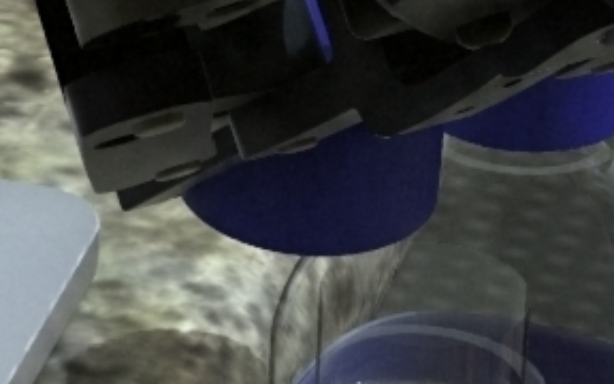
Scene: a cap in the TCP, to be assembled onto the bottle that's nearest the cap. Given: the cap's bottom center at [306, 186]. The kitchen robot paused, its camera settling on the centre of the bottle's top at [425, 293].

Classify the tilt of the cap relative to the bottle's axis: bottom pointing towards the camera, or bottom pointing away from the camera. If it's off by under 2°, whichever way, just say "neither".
away
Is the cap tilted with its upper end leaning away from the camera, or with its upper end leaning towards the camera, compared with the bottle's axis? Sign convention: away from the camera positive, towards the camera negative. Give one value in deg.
-4
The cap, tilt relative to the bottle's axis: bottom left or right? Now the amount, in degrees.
left, 2°
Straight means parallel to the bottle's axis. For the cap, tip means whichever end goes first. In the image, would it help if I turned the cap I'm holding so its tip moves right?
Yes
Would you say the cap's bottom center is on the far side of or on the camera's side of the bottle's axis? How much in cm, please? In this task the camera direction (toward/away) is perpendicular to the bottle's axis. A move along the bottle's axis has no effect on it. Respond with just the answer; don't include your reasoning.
far side, 0.45 cm
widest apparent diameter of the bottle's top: 212 px
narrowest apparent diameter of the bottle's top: 105 px
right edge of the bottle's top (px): [532, 298]
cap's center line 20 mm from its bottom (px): [319, 41]
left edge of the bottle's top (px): [318, 287]
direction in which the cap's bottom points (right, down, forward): [-0.10, 0.80, 0.58]
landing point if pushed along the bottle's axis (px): [303, 267]
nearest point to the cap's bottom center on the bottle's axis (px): [430, 211]
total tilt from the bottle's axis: 5°
